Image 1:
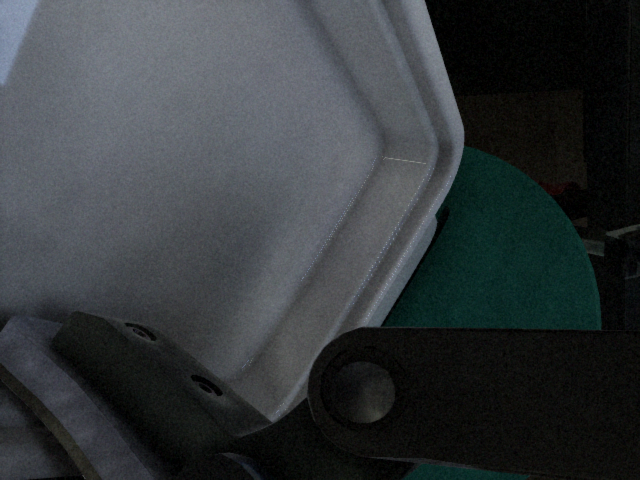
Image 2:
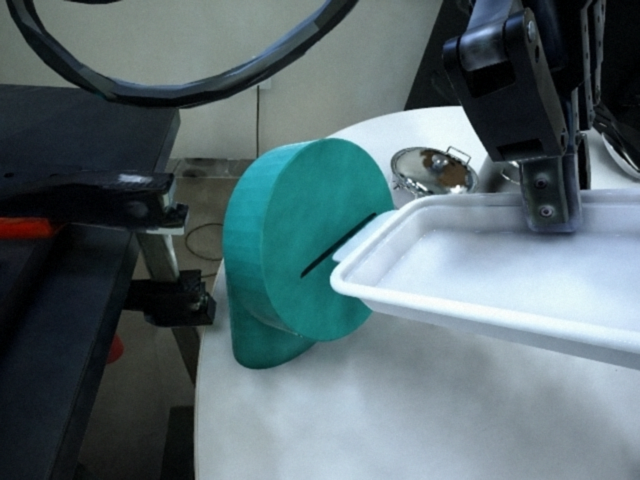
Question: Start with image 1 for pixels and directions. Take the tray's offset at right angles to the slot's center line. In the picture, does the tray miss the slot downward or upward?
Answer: It misses downward in the picture.

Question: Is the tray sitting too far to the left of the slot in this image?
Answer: No

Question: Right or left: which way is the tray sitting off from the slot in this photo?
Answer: right

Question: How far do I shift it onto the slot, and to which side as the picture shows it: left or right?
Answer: 3.4 mm to the left
